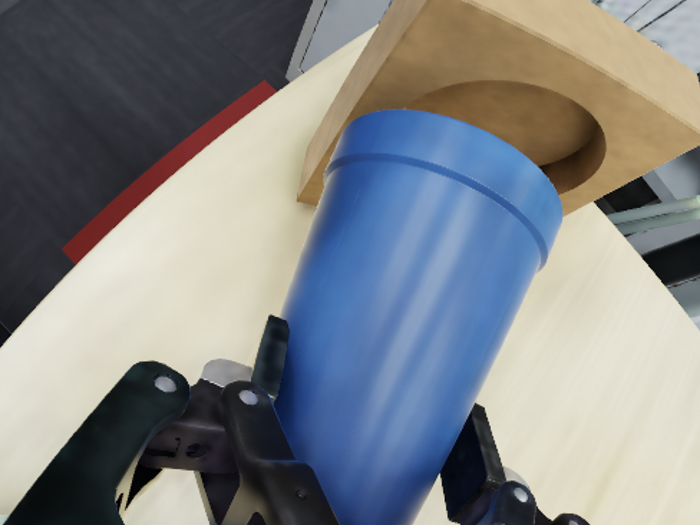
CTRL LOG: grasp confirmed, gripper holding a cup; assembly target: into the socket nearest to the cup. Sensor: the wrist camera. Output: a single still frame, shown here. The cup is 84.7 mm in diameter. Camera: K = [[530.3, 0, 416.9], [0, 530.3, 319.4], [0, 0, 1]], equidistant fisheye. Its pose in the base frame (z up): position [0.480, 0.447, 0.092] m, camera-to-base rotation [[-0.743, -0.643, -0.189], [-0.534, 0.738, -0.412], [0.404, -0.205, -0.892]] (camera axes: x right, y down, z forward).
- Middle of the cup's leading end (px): (448, 186)
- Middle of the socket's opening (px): (496, 151)
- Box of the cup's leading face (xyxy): [340, 109, 563, 246]
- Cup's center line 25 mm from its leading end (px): (423, 246)
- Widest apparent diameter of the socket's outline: 218 px
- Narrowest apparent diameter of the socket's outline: 123 px
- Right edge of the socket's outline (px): (603, 160)
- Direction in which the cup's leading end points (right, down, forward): [0.36, -0.91, 0.22]
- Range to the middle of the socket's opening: 21.0 cm
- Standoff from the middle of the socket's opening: 21.8 mm
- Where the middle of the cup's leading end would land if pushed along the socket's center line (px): (451, 137)
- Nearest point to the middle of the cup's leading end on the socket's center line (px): (495, 200)
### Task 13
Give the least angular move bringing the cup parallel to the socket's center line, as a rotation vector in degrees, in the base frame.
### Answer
[7, 4, 14]
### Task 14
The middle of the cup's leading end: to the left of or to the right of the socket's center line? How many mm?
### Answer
17.4 mm left
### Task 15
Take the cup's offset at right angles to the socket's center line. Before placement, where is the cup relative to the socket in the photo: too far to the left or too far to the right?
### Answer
It's too far to the left.
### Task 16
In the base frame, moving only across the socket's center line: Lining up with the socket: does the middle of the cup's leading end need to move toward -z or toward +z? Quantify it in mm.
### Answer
0.7 mm +z
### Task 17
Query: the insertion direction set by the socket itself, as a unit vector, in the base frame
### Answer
[0.51, -0.86, 0.00]
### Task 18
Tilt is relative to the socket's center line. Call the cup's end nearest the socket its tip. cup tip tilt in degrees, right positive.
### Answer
16
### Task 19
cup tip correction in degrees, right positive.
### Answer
-16
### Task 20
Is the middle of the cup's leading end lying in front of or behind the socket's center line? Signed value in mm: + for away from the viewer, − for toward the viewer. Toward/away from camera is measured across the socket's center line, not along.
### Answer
-8.4
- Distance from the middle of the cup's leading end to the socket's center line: 19.3 mm
